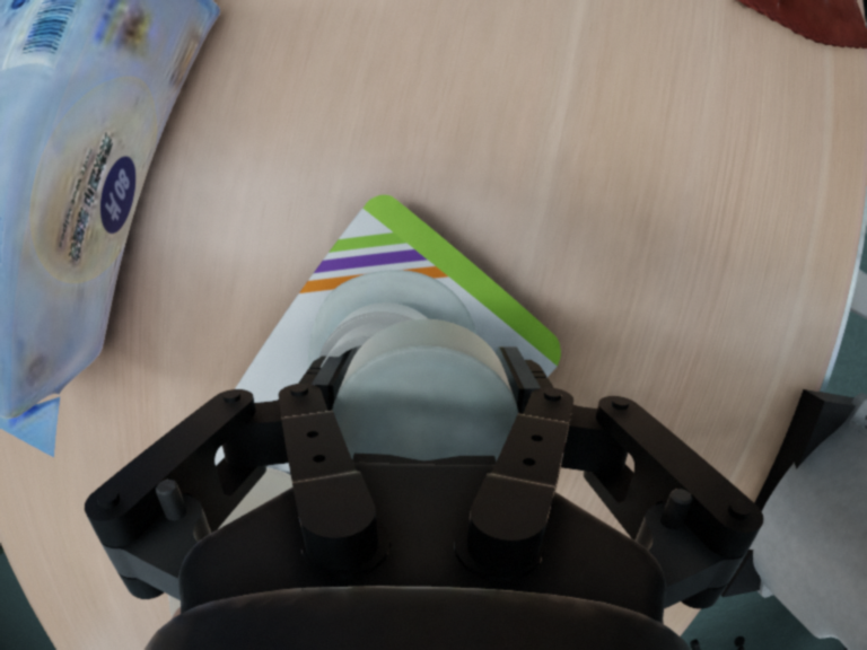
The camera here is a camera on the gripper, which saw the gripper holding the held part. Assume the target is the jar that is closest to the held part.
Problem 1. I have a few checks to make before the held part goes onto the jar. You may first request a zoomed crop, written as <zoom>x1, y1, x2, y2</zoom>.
<zoom>230, 190, 640, 600</zoom>
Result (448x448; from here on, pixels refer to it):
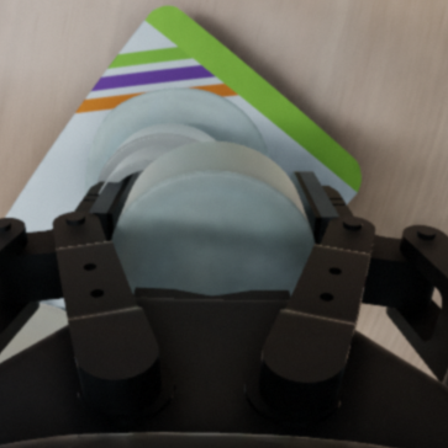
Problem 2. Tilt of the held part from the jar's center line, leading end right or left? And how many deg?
Left, 1°
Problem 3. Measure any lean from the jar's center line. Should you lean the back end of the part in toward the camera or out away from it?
toward
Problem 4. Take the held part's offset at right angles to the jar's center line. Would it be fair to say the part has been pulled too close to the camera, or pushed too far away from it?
pulled
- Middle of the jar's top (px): [160, 227]
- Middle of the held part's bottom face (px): [213, 226]
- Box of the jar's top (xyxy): [91, 159, 231, 287]
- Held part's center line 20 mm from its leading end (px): [213, 262]
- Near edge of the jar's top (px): [170, 159]
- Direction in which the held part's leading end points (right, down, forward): [-0.01, -0.32, 0.95]
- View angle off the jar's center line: 24°
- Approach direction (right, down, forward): [-0.01, -0.23, 0.97]
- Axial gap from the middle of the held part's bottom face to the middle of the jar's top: 0.53 cm
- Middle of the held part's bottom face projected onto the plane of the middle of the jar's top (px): [213, 219]
